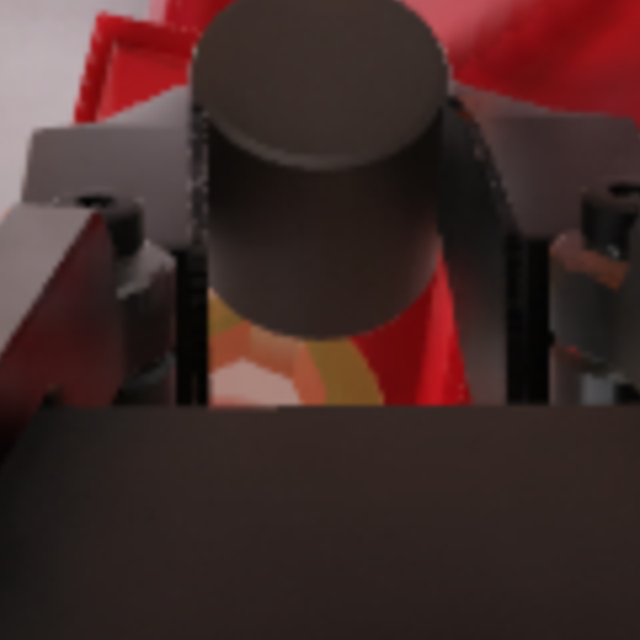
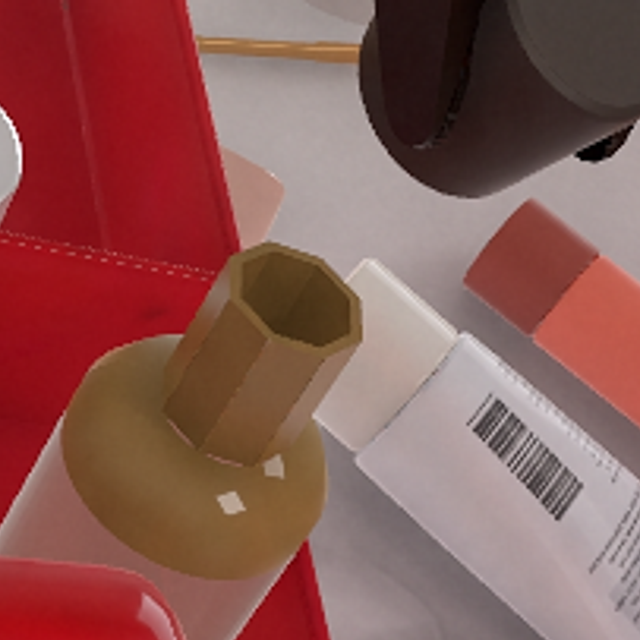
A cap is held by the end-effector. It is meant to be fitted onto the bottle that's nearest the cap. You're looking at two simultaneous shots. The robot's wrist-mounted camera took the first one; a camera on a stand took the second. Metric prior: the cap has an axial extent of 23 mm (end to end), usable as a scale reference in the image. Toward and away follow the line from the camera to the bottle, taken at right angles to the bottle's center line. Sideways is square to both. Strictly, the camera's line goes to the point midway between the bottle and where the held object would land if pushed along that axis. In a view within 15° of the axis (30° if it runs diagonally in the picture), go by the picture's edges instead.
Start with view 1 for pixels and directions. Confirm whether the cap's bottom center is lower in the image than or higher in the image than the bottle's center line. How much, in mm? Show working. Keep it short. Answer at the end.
Bottom at (316, 243), bottle at (253, 393)
Gap along the axis ≈ 36.7 mm
Pushed straight on, it lands at (287, 333)
Its miss has a component of 60.4 px up in the image
Scale that way ≈ 10.12 px/mm
Offset = 60.4 / 10.12 = 6.0 mm
Answer: higher, 6.0 mm
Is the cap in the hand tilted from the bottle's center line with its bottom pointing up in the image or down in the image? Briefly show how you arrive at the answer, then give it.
Bottom at (316, 243)
20 mm back along its center line: (319, 91)
If it were straight, that would be at (335, 182)
The difference has a component of 97.7 px up in the image
At about 11.81 px/mm, that's 97.7 / 11.81 = 8.3 mm
Its upper end leans asin(8.3 / 20) = 25° that way, so its bottom points down in the image
Answer: down
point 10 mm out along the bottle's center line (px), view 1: (259, 373)
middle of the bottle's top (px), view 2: (296, 297)
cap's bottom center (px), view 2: (442, 97)
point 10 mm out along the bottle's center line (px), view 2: (335, 237)
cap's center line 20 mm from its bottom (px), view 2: (574, 19)
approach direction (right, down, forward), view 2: [-0.38, 0.62, 0.68]
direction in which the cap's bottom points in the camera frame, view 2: [-0.52, 0.24, 0.82]
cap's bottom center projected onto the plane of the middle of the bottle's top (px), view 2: (288, 338)
